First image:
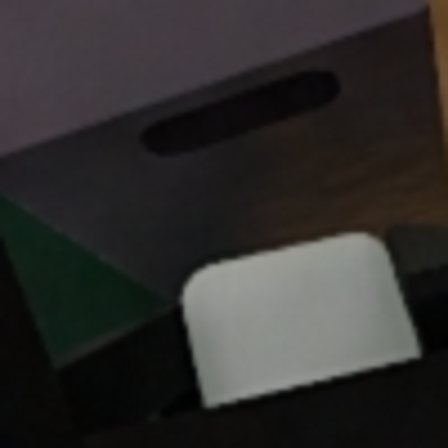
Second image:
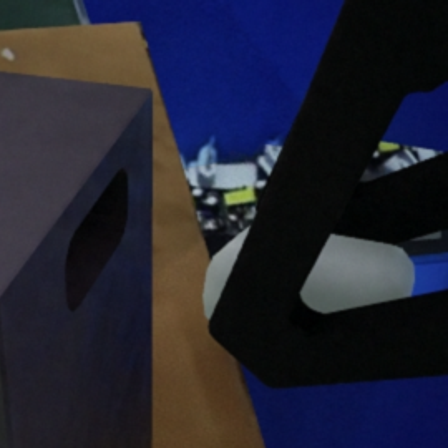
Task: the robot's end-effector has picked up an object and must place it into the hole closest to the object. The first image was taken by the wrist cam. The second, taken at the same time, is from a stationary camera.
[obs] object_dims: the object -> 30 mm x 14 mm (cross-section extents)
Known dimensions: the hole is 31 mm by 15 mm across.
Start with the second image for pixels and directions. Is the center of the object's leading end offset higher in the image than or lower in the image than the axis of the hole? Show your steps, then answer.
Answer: Leading end at (219, 269), hole at (98, 237)
Gap along the axis ≈ 21.4 mm
Pushed straight in, it lands at (97, 248)
Its miss has a component of 11.0 px down in the image
Scale that way ≈ 5.83 px/mm
Offset = 11.0 / 5.83 = 1.9 mm
Answer: lower
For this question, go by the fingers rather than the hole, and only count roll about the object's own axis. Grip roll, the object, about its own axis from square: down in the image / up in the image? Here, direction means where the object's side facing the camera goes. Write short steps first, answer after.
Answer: Across its leading end, its midline runs from (214, 300) to (224, 238)
Square in the fingers, that would run from (217, 295) to (221, 243)
So it's rolled about 21° up in the image
Answer: up
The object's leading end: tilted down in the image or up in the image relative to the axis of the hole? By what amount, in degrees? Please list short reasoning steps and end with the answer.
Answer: Leading end at (219, 269)
20 mm back along its center line: (342, 293)
If it were straight, that would be at (342, 291)
The difference has a component of 2.3 px down in the image
At about 6.32 px/mm, that's 2.3 / 6.32 = 0.4 mm
Its tail end leans asin(0.4 / 20) = 1° that way, so its leading end points up in the image
Answer: 1° up
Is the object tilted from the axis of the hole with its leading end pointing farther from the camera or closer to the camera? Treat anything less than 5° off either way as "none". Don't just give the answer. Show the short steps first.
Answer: If it were straight, the object would be seen about 79° from end-on
It's seen about 79° from end-on
Its tail end leans 79 - 79 = 0°
Answer: none
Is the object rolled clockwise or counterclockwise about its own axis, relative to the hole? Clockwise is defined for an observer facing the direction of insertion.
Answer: clockwise
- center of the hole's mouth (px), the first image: (240, 114)
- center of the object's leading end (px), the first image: (276, 254)
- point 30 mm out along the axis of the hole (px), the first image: (297, 309)
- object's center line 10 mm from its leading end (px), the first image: (297, 323)
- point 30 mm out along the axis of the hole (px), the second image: (272, 267)
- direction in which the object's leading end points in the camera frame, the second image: [-0.92, -0.20, 0.34]
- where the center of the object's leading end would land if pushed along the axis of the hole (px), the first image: (237, 120)
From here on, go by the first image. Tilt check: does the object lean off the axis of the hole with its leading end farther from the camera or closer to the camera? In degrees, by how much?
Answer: 1° closer
